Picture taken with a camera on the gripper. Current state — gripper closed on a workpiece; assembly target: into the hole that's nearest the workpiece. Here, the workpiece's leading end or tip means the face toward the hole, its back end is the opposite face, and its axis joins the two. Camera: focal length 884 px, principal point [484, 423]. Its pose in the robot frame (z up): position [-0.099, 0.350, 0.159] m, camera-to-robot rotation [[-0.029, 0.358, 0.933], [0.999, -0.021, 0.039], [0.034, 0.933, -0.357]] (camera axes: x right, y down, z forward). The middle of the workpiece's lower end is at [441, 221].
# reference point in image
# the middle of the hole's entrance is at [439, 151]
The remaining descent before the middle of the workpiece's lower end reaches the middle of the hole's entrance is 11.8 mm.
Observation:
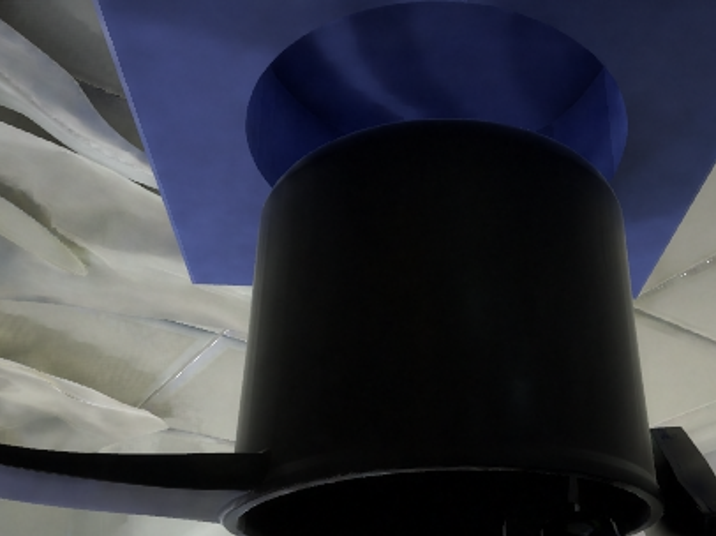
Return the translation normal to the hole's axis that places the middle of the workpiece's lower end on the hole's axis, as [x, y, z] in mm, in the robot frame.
[-6.6, -0.1, 0.0]
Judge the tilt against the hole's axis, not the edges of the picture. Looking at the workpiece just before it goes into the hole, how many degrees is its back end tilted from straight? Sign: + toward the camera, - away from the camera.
-1.8°
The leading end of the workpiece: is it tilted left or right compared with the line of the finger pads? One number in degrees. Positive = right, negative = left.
-1.2
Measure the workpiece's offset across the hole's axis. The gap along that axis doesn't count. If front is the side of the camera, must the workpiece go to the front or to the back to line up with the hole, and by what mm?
To the front, 7 mm.
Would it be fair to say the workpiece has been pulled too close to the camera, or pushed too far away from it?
pushed
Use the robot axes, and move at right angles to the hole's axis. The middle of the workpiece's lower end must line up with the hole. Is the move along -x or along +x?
-x
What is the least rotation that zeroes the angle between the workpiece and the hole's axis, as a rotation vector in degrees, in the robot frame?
[1, -2, 0]
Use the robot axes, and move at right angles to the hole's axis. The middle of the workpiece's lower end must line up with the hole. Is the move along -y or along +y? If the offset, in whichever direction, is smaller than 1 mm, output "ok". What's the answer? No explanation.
ok
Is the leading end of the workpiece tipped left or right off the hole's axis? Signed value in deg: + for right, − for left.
-0.7
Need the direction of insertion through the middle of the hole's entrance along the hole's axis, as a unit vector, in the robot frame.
[0.00, 0.00, -1.00]
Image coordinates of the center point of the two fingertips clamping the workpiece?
[625, 475]
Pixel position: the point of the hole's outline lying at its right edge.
[626, 150]
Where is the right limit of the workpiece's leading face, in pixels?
[609, 218]
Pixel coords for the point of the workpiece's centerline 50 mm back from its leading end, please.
[449, 462]
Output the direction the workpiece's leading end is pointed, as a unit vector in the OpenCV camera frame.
[-0.05, -0.94, 0.33]
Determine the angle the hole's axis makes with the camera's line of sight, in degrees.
52.0°
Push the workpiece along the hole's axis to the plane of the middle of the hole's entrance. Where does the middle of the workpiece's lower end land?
[440, 172]
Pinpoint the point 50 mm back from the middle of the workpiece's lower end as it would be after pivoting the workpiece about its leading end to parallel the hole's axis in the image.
[446, 459]
